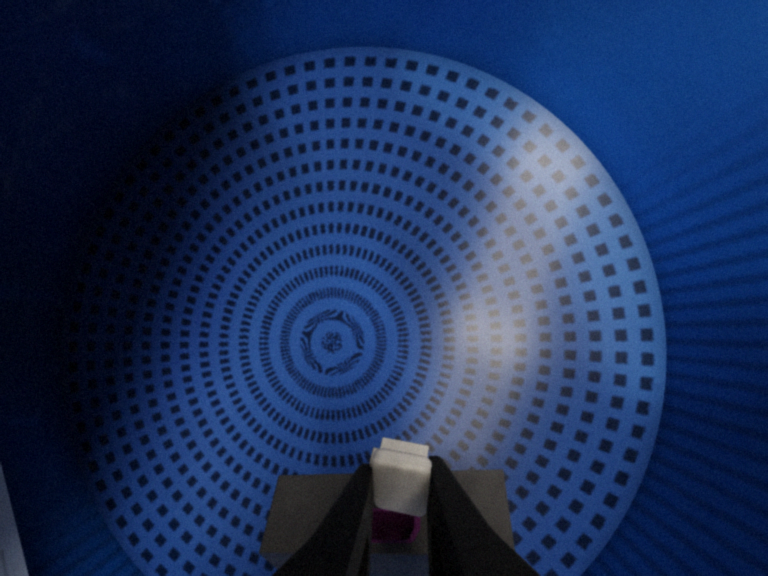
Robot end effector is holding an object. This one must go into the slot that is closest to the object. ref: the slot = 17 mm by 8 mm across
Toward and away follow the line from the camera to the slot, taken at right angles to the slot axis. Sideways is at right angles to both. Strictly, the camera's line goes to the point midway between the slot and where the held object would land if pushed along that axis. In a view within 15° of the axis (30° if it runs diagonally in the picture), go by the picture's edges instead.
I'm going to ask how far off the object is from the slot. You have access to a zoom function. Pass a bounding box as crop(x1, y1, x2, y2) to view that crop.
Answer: crop(340, 376, 540, 576)
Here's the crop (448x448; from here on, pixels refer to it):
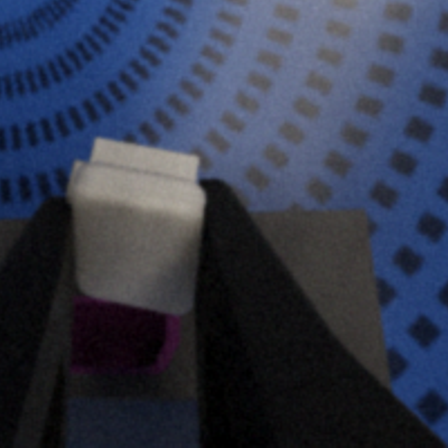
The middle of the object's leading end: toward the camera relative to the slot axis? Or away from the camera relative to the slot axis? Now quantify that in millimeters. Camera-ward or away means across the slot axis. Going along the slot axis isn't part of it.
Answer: Toward, 6 mm
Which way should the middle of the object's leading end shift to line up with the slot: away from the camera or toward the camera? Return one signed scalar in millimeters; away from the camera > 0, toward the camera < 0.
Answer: 6
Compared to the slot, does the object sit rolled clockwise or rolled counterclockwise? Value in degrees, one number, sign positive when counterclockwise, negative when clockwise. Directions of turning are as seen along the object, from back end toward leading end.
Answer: -7.9
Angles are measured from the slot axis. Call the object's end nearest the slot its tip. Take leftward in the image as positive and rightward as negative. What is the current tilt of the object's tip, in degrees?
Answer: 10.7°
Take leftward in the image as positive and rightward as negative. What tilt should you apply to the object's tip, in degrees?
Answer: -10.7°
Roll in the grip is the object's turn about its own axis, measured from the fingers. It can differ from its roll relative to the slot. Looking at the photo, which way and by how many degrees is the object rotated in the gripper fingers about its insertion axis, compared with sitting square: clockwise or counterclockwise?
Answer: clockwise, 9.9°
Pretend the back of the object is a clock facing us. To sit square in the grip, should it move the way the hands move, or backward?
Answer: It should move backward, 9.9°.
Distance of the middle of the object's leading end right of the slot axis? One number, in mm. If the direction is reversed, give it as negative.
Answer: 7
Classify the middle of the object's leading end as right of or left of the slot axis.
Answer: Right
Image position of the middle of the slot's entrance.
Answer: (104, 333)
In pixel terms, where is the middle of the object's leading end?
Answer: (137, 280)
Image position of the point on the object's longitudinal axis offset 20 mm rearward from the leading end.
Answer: (140, 191)
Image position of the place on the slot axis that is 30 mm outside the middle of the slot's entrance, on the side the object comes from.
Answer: (53, 234)
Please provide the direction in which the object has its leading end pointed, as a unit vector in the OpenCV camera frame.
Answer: [0.01, 0.78, 0.63]
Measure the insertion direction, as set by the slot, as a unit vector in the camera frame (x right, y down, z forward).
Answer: [0.20, 0.74, 0.64]
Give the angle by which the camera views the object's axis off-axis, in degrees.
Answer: 24.1 deg
